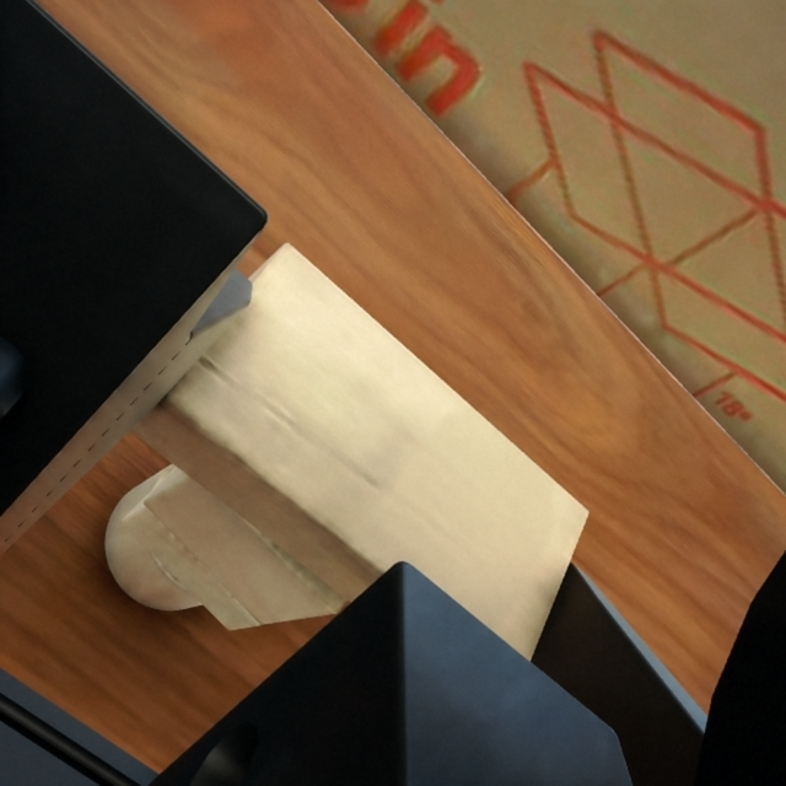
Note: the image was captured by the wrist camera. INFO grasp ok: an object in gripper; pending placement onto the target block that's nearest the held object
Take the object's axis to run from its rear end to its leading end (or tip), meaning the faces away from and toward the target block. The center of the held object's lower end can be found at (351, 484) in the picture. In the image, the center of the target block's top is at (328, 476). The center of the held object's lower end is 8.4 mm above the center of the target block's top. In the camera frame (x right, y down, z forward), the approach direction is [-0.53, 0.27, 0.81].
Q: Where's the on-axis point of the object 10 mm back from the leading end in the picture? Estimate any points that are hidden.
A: (388, 469)

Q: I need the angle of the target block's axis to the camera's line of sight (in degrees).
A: 30

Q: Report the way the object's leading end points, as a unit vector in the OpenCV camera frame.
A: [-0.53, 0.28, 0.80]

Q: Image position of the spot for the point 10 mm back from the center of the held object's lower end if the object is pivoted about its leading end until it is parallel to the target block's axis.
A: (387, 471)

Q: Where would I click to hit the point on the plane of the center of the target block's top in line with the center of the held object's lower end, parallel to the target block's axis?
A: (324, 495)

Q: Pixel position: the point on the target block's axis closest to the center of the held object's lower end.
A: (355, 465)

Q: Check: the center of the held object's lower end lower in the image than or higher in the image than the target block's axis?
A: lower

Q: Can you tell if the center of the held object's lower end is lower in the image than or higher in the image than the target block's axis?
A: lower

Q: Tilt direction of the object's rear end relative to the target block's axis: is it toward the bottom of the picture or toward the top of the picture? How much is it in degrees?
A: 1 degree up

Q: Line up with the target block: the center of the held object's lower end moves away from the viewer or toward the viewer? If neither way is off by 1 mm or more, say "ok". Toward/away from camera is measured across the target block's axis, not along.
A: away

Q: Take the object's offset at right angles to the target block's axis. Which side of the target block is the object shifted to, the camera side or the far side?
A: The camera side, 1.8 mm.

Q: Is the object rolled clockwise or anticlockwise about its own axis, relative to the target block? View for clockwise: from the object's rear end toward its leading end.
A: anticlockwise

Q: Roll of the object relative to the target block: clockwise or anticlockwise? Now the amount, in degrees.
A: 8 degrees anticlockwise

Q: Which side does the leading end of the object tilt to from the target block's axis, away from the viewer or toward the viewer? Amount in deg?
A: 1 degree toward

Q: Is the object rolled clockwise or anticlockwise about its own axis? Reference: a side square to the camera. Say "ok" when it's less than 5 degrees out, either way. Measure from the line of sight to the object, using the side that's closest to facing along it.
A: anticlockwise
